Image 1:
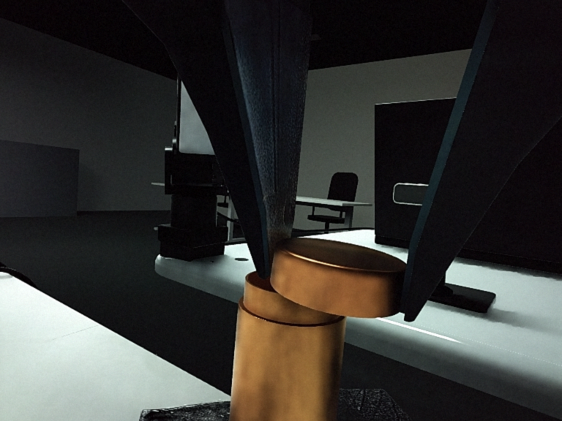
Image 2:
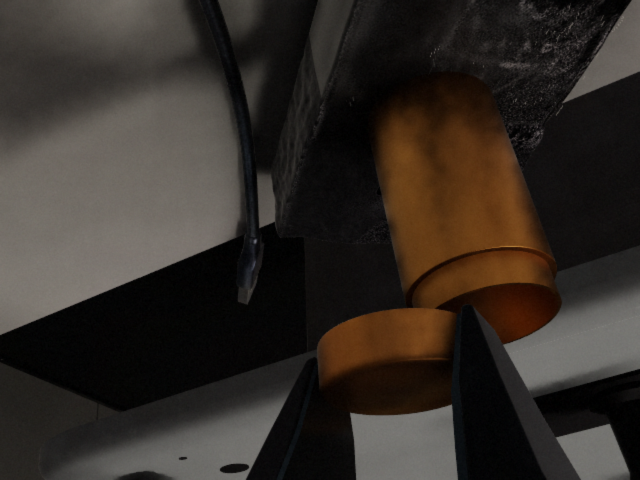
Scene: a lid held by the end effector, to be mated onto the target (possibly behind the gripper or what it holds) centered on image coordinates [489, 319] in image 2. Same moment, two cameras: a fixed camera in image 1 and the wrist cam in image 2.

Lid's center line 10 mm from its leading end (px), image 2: (403, 389)
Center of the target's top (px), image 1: (294, 280)
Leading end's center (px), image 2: (397, 343)
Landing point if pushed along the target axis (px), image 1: (333, 302)
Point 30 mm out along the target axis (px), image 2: (530, 460)
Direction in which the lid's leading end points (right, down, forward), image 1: [-0.15, 0.98, 0.10]
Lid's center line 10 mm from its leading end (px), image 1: (341, 252)
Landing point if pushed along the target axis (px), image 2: (394, 329)
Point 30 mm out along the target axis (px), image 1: (303, 183)

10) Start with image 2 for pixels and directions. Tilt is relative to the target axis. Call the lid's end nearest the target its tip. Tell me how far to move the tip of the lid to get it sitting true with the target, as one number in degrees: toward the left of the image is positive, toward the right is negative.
4°

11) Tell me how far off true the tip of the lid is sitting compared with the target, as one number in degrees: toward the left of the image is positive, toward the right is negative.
-4°
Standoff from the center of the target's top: 3 mm
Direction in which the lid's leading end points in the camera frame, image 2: [-0.06, -0.85, 0.53]

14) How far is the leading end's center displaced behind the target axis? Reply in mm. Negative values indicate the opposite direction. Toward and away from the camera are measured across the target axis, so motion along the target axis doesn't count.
-6

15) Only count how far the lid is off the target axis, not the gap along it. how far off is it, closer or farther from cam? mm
closer, 6 mm
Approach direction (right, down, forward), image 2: [-0.12, -0.82, 0.56]
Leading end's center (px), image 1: (334, 290)
